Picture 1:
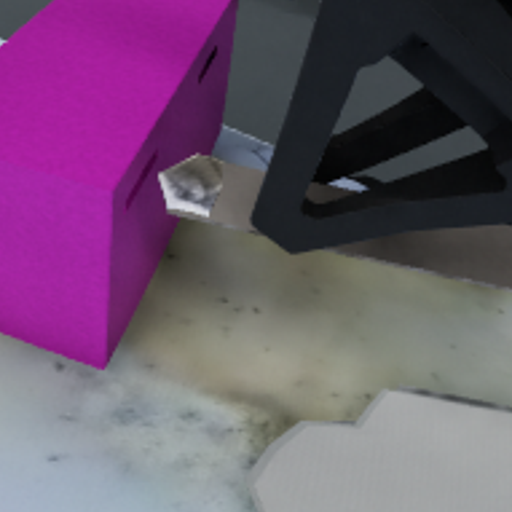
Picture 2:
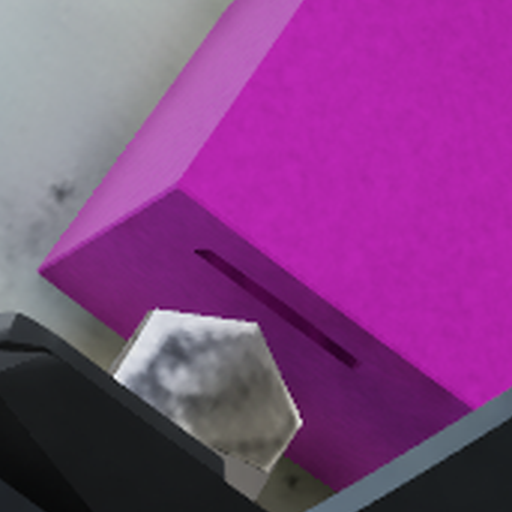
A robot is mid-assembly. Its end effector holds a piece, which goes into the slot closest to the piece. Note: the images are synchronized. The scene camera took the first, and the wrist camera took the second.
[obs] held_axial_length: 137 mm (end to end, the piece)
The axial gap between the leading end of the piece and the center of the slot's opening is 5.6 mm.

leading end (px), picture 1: [158, 176]
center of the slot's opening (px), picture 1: [141, 178]
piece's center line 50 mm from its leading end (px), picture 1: [340, 217]
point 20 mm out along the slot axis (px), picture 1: [210, 197]
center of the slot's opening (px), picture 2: [281, 309]
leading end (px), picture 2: [253, 324]
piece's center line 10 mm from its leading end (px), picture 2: [214, 386]
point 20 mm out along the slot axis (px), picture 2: [201, 431]
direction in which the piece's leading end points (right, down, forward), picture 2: [0.50, -0.65, 0.57]
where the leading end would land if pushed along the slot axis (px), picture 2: [276, 290]
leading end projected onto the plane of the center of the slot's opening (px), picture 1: [138, 171]

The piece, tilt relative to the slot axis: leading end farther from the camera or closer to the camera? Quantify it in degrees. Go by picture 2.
farther, 3.5°

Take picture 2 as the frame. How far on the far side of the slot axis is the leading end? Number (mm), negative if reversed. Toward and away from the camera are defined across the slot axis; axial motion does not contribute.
-6

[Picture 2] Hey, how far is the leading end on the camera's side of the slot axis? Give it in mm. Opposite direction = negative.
6
